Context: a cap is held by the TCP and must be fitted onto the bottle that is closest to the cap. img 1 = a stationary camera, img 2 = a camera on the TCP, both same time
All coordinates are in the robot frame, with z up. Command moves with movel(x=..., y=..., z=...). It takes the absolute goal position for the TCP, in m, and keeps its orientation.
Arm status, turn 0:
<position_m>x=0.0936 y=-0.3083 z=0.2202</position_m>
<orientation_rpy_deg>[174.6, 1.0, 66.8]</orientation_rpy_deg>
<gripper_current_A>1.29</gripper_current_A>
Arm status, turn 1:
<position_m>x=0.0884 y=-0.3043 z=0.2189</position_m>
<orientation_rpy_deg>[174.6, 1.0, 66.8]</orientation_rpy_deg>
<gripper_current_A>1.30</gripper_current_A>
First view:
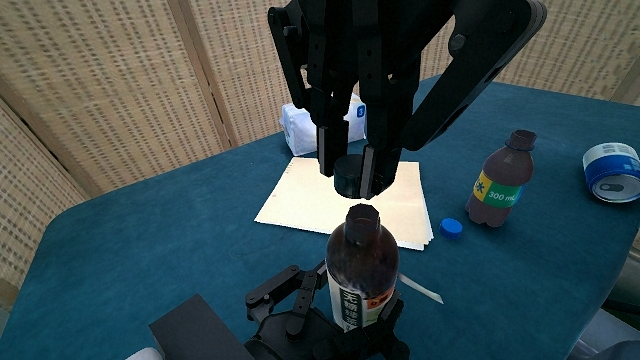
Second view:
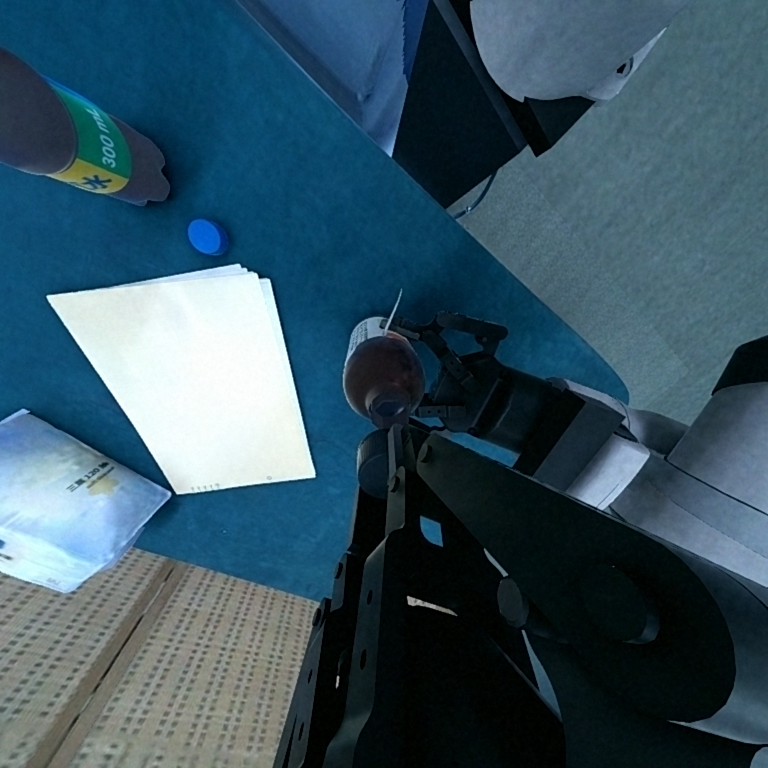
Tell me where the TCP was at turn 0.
x=0.0936 y=-0.3083 z=0.2202
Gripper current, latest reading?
1.30 A
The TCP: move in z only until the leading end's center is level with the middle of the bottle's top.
movel(x=0.0884, y=-0.3043, z=0.1962)
